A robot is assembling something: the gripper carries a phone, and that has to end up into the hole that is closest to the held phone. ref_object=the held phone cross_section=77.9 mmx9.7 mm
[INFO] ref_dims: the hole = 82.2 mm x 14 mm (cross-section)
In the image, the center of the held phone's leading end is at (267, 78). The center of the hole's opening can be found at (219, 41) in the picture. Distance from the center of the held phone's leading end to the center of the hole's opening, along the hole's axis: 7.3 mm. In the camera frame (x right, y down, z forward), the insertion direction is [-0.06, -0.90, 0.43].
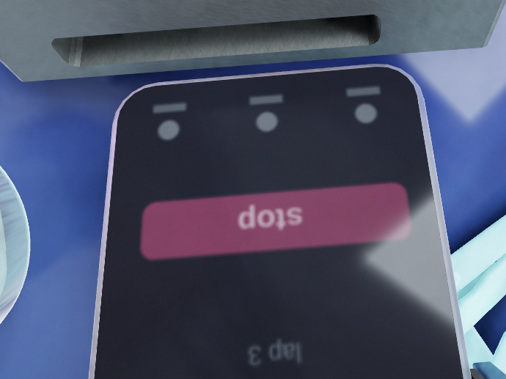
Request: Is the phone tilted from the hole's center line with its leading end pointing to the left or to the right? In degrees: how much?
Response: 0.2° left
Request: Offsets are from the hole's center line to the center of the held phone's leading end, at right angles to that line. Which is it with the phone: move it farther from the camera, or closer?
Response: Move it closer to the camera, 6 mm.
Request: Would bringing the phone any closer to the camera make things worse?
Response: No
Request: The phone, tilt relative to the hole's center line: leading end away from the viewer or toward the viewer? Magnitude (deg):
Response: 0.6° away
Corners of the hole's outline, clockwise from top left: (45, 39), (382, 13), (379, 44), (69, 67)
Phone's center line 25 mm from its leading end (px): (270, 168)
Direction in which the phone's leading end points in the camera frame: [-0.07, -0.89, 0.44]
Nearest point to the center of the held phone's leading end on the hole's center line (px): (218, 66)
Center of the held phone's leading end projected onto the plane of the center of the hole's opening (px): (266, 54)
